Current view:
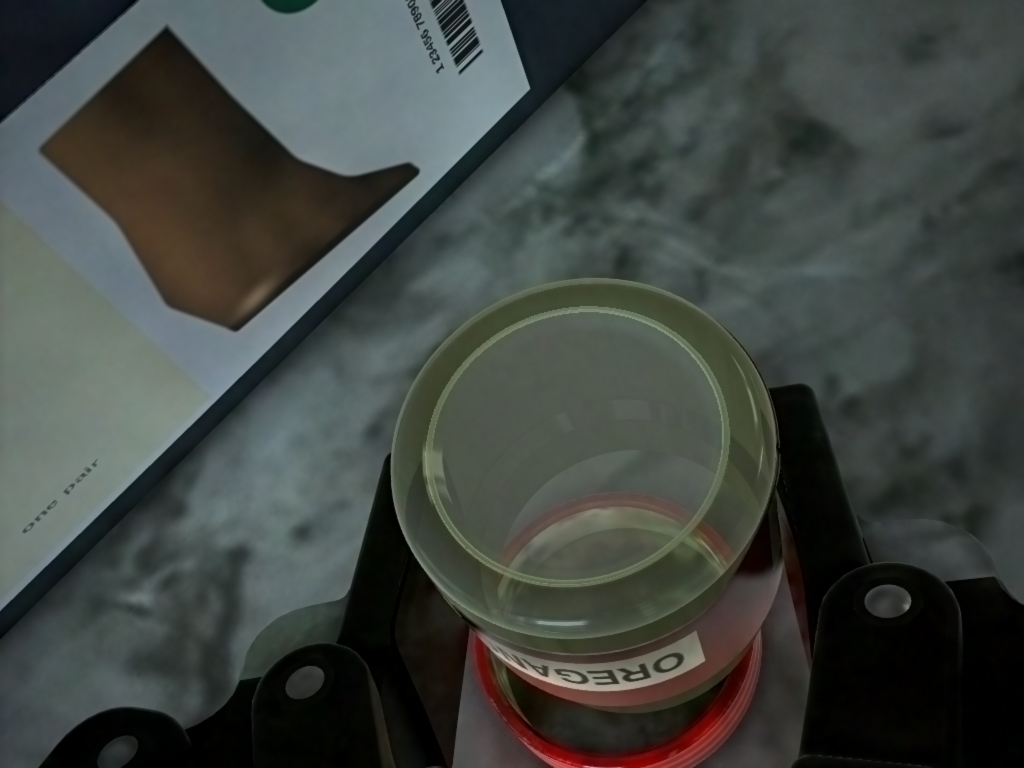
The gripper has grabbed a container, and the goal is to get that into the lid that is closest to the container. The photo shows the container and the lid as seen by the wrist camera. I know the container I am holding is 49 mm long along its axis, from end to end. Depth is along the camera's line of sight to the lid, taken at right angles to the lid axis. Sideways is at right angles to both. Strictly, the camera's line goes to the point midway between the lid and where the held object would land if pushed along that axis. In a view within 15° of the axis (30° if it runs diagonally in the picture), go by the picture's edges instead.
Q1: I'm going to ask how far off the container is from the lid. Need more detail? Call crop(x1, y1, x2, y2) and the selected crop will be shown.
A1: crop(370, 168, 970, 768)
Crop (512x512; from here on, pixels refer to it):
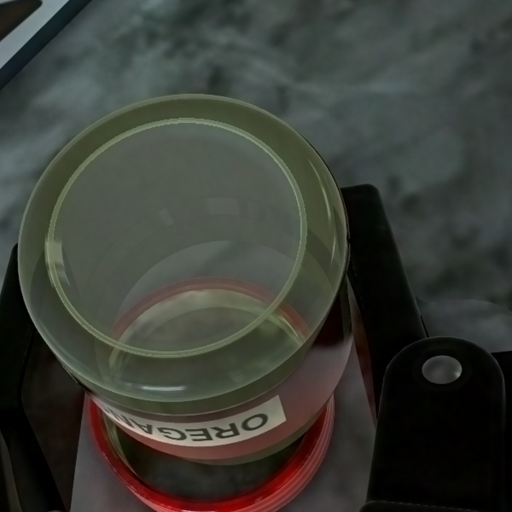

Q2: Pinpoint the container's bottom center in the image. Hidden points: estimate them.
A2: [222, 347]

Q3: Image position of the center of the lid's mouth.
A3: [204, 387]

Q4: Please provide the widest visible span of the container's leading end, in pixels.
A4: 233

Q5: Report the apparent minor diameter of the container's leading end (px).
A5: 222

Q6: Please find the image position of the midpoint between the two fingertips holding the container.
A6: [197, 255]

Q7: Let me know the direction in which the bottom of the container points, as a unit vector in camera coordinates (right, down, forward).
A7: [0.22, 0.46, 0.86]

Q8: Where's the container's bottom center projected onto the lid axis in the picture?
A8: [193, 371]

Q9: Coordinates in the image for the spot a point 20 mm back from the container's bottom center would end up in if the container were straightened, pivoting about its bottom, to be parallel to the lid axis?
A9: [201, 305]

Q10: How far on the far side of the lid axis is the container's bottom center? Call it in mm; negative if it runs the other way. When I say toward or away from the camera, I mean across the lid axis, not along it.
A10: 1.3

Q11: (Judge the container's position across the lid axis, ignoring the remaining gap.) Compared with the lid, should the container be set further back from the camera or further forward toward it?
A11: Further forward

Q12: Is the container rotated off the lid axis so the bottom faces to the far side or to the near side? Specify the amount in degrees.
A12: 1° to the far side

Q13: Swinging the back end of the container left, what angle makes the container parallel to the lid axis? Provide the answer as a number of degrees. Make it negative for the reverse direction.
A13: 1
